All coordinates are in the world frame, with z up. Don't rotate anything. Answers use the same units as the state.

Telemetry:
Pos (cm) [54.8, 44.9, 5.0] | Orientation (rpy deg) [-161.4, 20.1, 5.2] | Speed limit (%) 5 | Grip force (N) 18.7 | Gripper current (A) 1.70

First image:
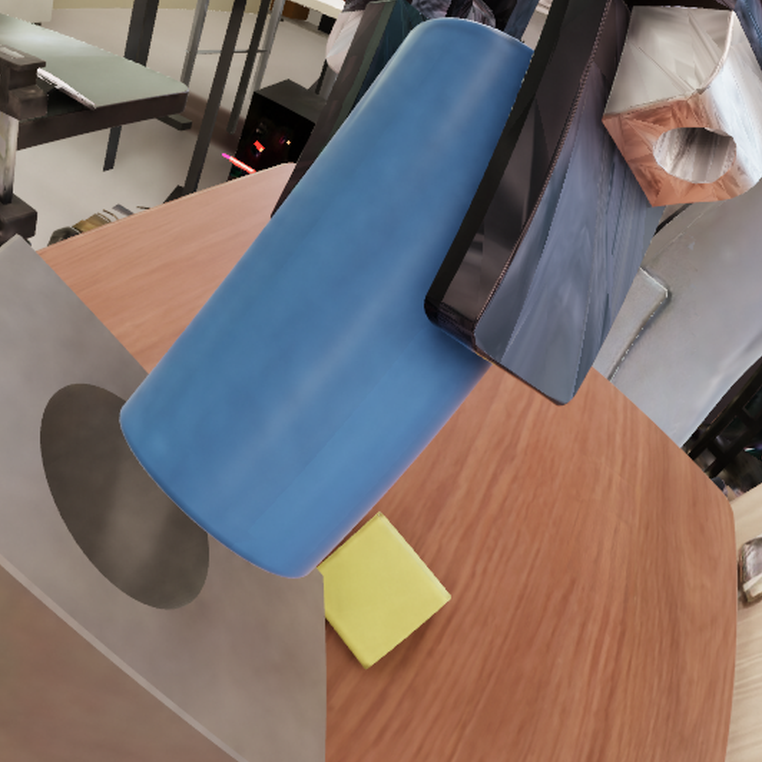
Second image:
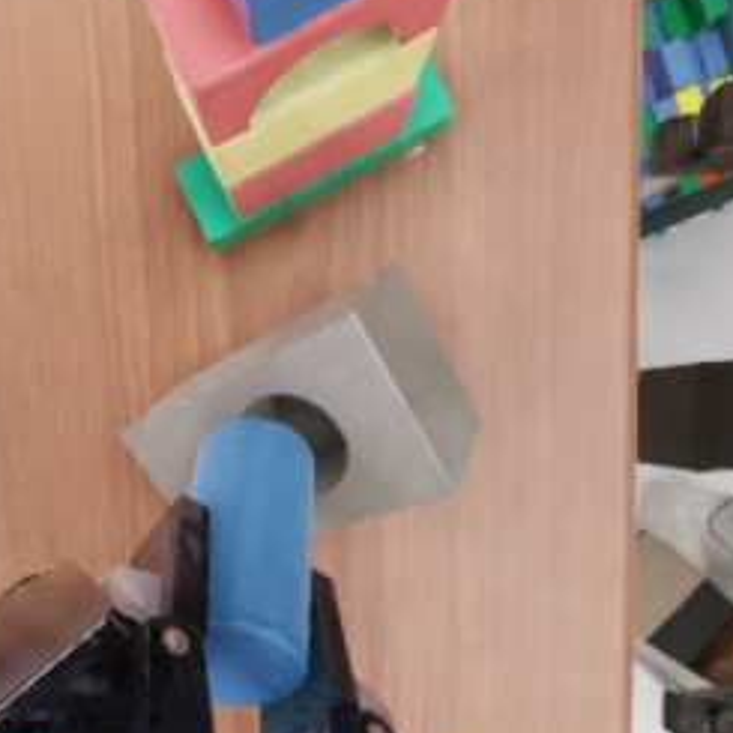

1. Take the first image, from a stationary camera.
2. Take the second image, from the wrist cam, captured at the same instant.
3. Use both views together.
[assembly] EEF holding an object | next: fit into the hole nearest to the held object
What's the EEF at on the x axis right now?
54.8 cm
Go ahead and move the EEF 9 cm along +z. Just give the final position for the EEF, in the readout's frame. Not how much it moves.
[54.8, 44.9, 14.0]
